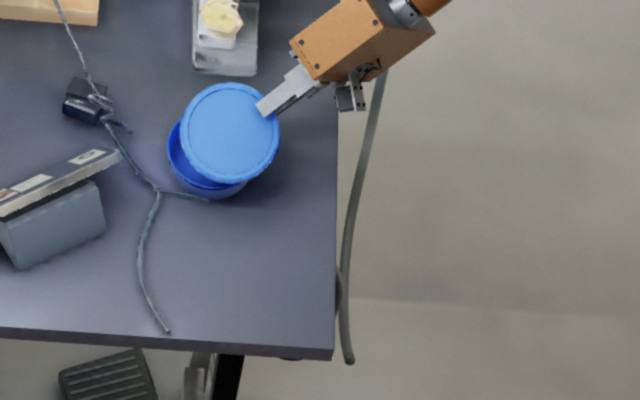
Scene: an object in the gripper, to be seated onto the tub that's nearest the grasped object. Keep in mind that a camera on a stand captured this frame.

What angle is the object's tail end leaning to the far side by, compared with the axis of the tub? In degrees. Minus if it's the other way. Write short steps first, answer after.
If it were straight, the object would be seen about 32° from end-on
It's seen about 21° from end-on
Its tail end leans 32 - 21 = 11° to the near side, so its bottom points to the far side
Final answer: -11
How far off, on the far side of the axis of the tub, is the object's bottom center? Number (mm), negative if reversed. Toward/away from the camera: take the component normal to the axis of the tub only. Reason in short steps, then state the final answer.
Bottom at [229, 134], tub at [213, 147]
Gap along the axis ≈ 23.0 mm
Pushed straight on, it lands at [227, 146]
Its miss has a component of 2.9 px to the far side
Scale that way ≈ 0.9 px/mm
Offset = 2.9 / 0.9 = 3.2 mm
Final answer: +3.2
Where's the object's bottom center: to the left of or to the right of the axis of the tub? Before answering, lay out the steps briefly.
Bottom at [229, 134], tub at [213, 147]
Gap along the axis ≈ 23.0 mm
Pushed straight on, it lands at [227, 146]
Its miss has a component of 14.3 px right
Scale that way ≈ 1.05 px/mm
Offset = 14.3 / 1.05 = 13.6 mm
Final answer: right
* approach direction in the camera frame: [-0.11, 0.49, 0.86]
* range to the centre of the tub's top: 229.8 cm
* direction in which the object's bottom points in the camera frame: [-0.12, 0.32, 0.94]
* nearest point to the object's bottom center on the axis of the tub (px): [215, 134]
